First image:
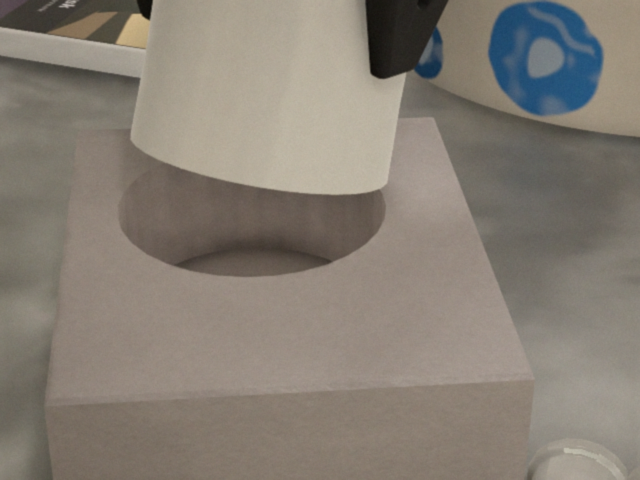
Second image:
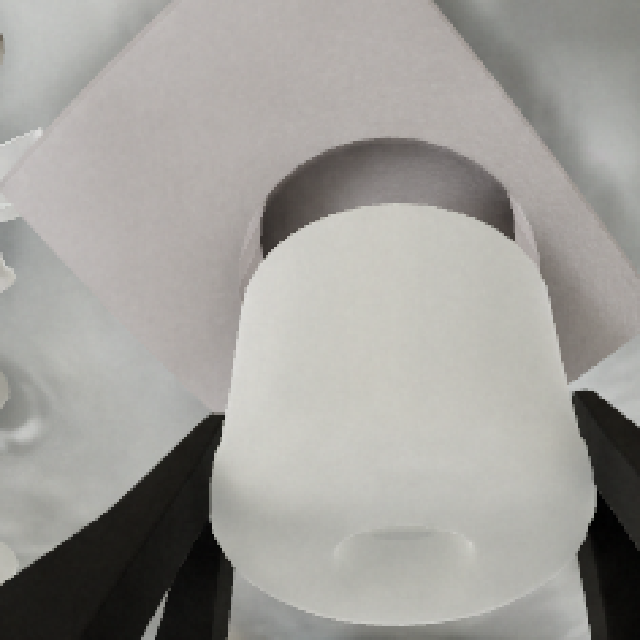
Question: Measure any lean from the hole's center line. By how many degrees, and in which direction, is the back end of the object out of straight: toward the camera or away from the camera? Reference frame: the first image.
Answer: 15°, away from the camera
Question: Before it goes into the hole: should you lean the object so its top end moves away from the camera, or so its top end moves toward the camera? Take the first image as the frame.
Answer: toward
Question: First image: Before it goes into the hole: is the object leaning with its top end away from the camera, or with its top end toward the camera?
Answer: away
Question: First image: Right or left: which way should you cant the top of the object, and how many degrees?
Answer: Left, 11 degrees
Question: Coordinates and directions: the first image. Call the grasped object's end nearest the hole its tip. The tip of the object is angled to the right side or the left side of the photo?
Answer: It is angled to the left side.
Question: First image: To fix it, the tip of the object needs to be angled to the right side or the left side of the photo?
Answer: It needs to be angled to the right side.
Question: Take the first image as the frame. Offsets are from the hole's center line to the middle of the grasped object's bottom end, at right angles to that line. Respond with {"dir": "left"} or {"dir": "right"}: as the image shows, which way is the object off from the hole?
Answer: {"dir": "right"}
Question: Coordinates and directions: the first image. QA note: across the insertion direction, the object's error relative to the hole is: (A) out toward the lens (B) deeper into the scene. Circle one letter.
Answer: B
